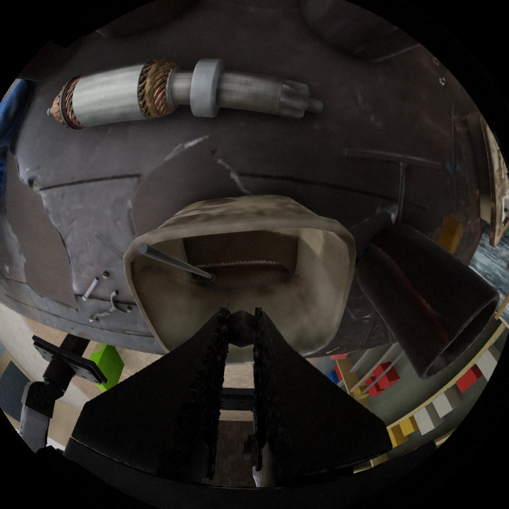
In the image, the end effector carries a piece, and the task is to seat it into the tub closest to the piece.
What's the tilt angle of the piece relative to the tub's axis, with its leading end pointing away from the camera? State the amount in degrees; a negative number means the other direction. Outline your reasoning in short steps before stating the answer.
If it were straight, the piece would be seen about 48° from end-on
It's seen about 46° from end-on
Its rear end leans 48 - 46 = 2° closer to the camera, so its leading end points farther from the camera
Answer: 2

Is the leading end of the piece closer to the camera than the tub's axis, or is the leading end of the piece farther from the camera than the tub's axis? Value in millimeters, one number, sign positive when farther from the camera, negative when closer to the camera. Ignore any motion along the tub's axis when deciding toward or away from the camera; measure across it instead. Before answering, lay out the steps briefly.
Leading end at (241, 322), tub at (243, 315)
Gap along the axis ≈ 6.6 mm
Pushed straight in, it lands at (241, 313)
Its miss has a component of 1.4 px closer to the camera
Scale that way ≈ 1.31 px/mm
Offset = 1.4 / 1.31 = 1.1 mm
Answer: -1.1

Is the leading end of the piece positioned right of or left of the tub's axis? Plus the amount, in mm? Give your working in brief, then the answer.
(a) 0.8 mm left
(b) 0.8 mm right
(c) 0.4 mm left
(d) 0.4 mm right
Leading end at (241, 322), tub at (243, 315)
Gap along the axis ≈ 6.6 mm
Pushed straight in, it lands at (241, 313)
Its miss has a component of 1.6 px left
Scale that way ≈ 1.89 px/mm
Offset = 1.6 / 1.89 = 0.8 mm
Answer: a

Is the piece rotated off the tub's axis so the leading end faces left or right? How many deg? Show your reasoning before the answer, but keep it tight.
Leading end at (241, 322)
10 mm back along its center line: (240, 337)
If it were straight, that would be at (242, 338)
The difference has a component of 1.5 px left
At about 2.14 px/mm, that's 1.5 / 2.14 = 0.7 mm
Its rear end leans asin(0.7 / 10) = 4° that way, so its leading end points right
Answer: 4° right
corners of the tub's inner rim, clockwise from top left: (118, 244), (356, 224), (326, 350), (174, 362)
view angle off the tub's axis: 45°
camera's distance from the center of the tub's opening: 11.0 cm
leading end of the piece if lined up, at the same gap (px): (243, 324)
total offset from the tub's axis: 1.4 mm
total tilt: 4°
